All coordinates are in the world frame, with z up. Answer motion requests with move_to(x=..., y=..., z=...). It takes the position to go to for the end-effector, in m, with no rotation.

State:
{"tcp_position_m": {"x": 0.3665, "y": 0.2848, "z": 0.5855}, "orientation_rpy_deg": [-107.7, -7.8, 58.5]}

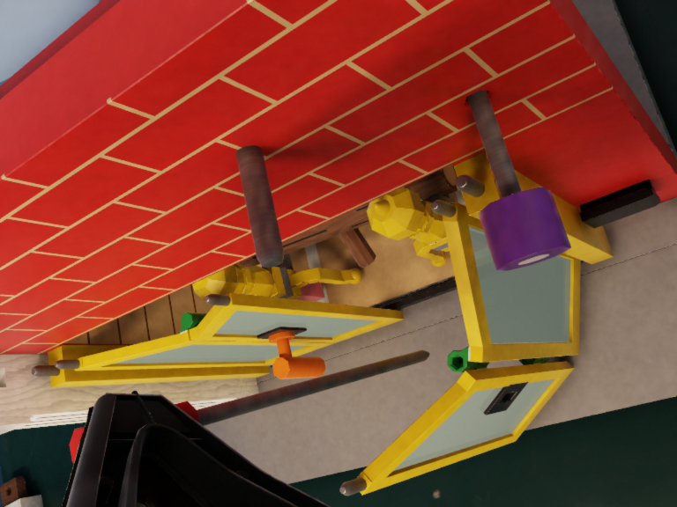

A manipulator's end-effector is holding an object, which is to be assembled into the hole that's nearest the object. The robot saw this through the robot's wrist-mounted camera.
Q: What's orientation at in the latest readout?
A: [-107.7, -7.8, 58.5]
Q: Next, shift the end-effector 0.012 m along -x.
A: move_to(x=0.3545, y=0.2848, z=0.5855)
